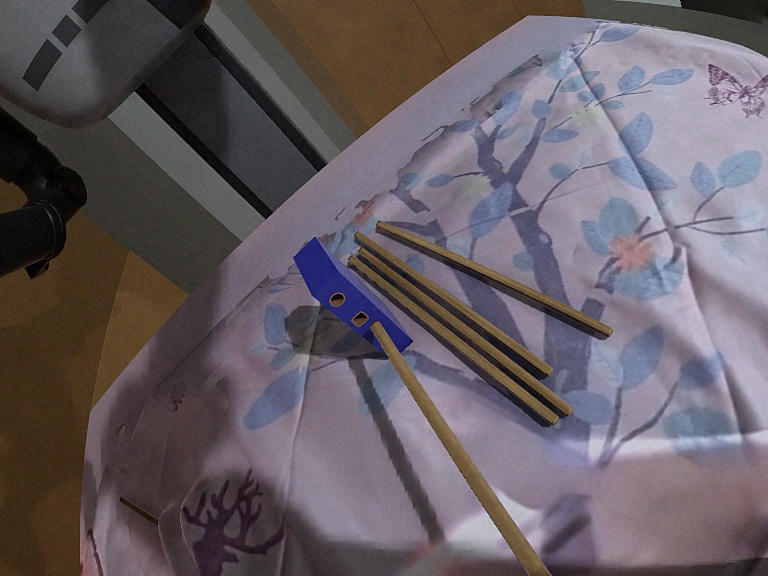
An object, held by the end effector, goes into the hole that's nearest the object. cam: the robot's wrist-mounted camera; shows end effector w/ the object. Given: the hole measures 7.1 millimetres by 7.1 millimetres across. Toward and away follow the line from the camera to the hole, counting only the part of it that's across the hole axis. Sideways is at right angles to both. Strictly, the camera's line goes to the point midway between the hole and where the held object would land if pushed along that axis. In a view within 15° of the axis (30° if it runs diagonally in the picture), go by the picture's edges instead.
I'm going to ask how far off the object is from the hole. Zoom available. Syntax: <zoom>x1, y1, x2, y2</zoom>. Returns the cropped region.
<zoom>320, 270, 420, 370</zoom>
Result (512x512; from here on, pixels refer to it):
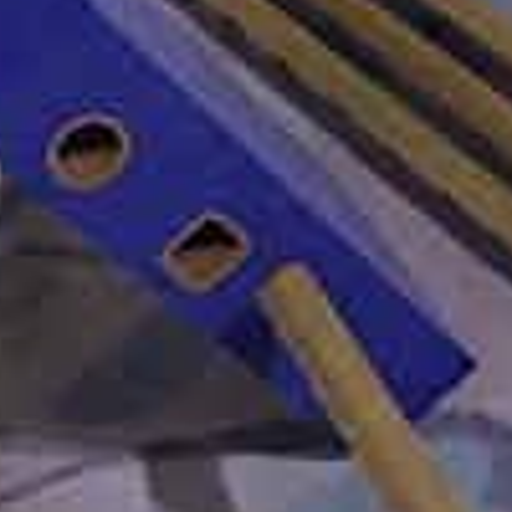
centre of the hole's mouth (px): (205, 252)
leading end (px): (281, 282)
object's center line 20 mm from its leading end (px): (353, 395)
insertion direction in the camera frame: [-0.41, -0.51, 0.76]
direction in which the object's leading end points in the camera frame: [-0.36, -0.47, 0.81]
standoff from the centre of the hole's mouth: 9.8 mm
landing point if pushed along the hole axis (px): (245, 229)

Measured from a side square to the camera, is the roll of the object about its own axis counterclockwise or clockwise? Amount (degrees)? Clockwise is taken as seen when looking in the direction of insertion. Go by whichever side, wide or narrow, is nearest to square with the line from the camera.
Hard to tell from this view: somewhere between 12° clockwise and 19° counterclockwise. I'd look again from closer, or from another side.

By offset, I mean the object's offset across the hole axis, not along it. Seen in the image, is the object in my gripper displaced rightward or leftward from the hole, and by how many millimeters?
Rightward, 4.9 mm

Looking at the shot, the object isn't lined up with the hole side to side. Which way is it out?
Right

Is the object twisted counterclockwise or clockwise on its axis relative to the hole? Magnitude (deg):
Can't tell exactly from this view: probably between 21° clockwise and 9° counterclockwise. A closer look or another angle would help.

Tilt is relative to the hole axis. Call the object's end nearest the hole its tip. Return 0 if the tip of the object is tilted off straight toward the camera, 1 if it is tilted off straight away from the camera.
1

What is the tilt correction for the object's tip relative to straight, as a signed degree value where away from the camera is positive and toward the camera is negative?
-4°
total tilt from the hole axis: 5°
